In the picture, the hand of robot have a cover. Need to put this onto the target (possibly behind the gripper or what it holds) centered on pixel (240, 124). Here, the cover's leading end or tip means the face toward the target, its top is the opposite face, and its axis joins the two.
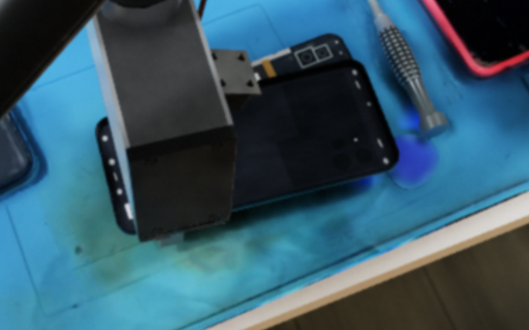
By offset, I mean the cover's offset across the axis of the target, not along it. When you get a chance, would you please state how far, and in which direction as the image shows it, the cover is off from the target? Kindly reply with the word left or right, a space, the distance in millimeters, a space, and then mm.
right 3 mm

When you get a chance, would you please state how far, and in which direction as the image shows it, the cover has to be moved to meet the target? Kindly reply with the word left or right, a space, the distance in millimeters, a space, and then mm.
left 3 mm

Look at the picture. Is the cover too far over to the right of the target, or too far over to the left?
right

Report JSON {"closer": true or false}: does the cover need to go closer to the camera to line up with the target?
{"closer": false}

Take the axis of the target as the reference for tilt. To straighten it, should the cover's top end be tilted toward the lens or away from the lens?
Toward the lens, 4 degrees.

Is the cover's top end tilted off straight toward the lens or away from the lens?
Away from the lens, 4 degrees.

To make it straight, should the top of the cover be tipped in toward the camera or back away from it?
It should be tipped 4 degrees in toward the camera.

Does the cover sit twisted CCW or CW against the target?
It sits twisted 7° CW.

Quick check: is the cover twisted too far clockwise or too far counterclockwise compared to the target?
clockwise
